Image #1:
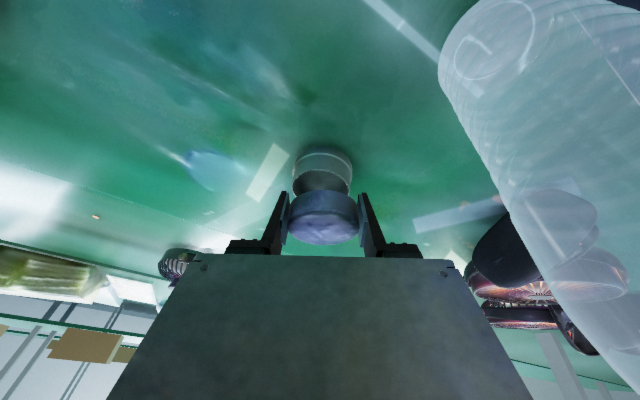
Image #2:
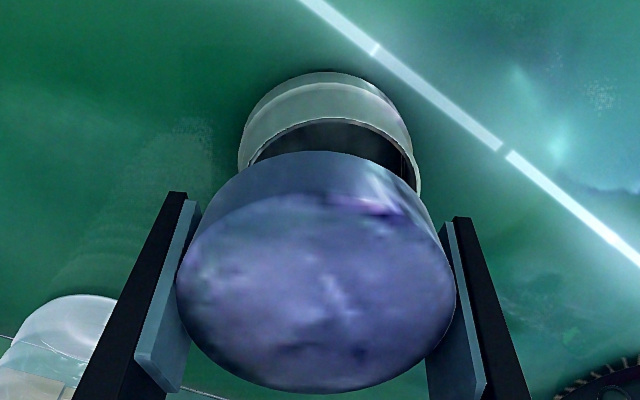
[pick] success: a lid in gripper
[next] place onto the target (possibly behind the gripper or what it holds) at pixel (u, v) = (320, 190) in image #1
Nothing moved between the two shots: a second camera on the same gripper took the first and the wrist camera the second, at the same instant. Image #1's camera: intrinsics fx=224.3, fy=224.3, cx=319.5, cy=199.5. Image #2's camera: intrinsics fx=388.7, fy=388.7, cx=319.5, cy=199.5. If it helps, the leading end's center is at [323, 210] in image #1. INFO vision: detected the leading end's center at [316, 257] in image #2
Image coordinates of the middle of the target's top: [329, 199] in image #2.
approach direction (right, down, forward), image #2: [-0.05, -0.59, 0.81]
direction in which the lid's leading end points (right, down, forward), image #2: [0.01, -0.54, 0.84]
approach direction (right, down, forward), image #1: [0.09, -0.77, 0.63]
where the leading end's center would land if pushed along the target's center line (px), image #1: [325, 190]
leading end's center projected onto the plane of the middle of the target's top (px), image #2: [313, 200]
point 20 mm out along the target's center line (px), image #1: [318, 206]
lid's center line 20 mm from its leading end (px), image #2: [315, 316]
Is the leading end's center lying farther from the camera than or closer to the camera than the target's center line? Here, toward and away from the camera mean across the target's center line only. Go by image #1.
closer
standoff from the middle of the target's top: 25.4 mm
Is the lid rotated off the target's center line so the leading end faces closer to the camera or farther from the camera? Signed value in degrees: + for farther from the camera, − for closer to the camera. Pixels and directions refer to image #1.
-3
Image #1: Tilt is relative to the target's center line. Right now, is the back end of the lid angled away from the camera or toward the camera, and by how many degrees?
Away from the camera, 3 degrees
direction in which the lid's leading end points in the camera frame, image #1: [0.03, -0.81, 0.58]
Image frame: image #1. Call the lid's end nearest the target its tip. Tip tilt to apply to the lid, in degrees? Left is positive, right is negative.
-4°
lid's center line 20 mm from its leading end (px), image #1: [323, 230]
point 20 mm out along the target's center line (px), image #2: [334, 241]
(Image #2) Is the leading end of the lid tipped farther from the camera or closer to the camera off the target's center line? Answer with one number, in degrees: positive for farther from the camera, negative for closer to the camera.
4
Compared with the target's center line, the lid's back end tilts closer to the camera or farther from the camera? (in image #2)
closer
